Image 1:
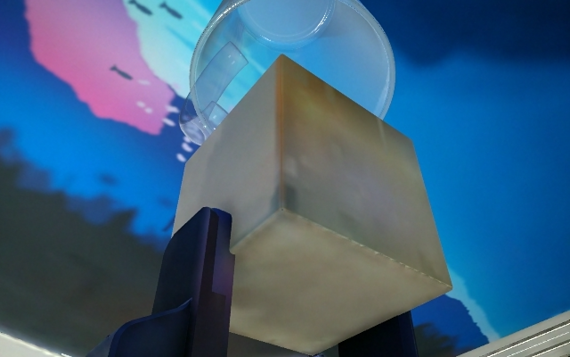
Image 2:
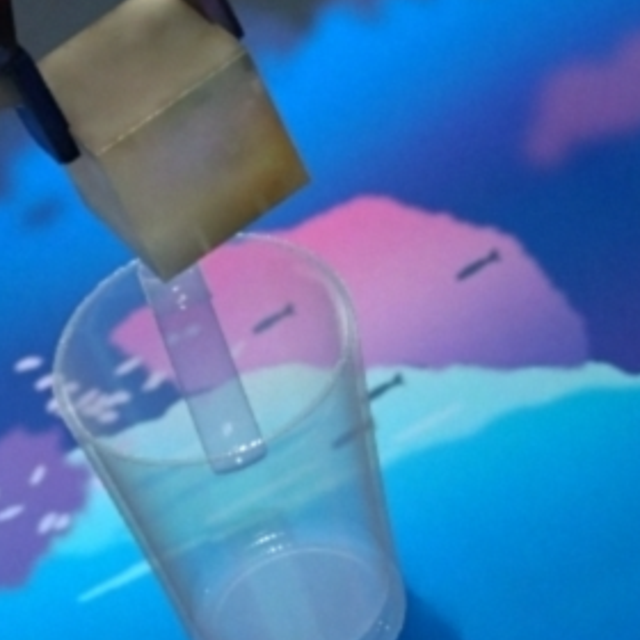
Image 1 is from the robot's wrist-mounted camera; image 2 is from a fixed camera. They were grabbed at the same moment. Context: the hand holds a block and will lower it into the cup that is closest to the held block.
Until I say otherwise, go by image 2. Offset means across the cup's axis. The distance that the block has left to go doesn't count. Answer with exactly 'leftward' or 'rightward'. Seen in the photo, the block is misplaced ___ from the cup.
rightward
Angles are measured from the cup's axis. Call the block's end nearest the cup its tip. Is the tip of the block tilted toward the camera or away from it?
toward
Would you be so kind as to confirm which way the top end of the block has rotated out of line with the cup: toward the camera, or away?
Away
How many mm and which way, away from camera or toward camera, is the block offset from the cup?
7 mm toward the camera.
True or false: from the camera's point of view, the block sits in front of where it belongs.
True
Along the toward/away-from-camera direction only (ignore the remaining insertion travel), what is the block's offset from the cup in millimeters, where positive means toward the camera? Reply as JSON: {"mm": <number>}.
{"mm": 7}
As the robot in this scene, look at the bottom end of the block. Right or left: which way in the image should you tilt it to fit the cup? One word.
left
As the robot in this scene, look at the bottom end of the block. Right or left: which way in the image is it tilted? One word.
right
